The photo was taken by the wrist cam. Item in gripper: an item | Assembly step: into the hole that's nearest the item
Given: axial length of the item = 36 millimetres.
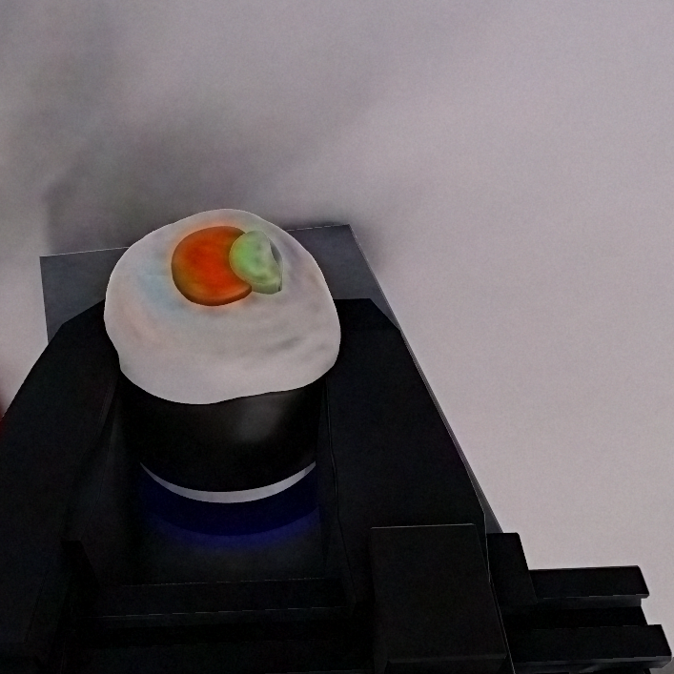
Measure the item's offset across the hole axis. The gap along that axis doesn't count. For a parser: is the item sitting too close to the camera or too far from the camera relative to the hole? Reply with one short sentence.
It is too far from the camera.

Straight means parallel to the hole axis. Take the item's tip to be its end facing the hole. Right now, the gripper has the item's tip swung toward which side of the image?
Right

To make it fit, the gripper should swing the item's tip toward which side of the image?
Left
